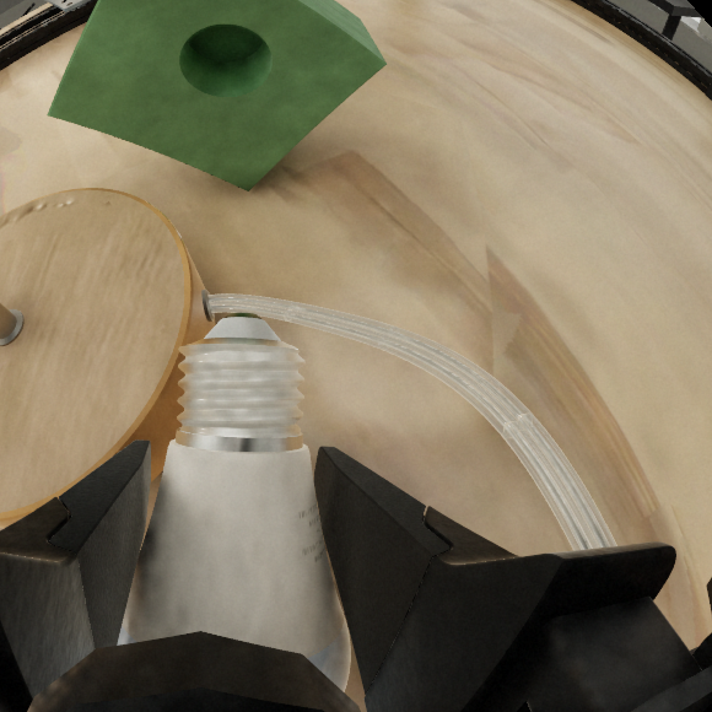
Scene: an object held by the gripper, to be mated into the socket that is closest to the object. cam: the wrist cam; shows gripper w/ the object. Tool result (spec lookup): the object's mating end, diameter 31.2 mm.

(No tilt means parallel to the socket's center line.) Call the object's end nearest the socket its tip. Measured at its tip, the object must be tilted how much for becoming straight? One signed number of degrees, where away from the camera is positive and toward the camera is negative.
+23°
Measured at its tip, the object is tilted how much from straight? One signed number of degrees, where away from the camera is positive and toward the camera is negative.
-23°
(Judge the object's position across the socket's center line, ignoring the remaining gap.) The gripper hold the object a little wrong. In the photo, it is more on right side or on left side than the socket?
Right side
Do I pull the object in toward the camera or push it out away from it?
Pull it in toward the camera, 3 mm.
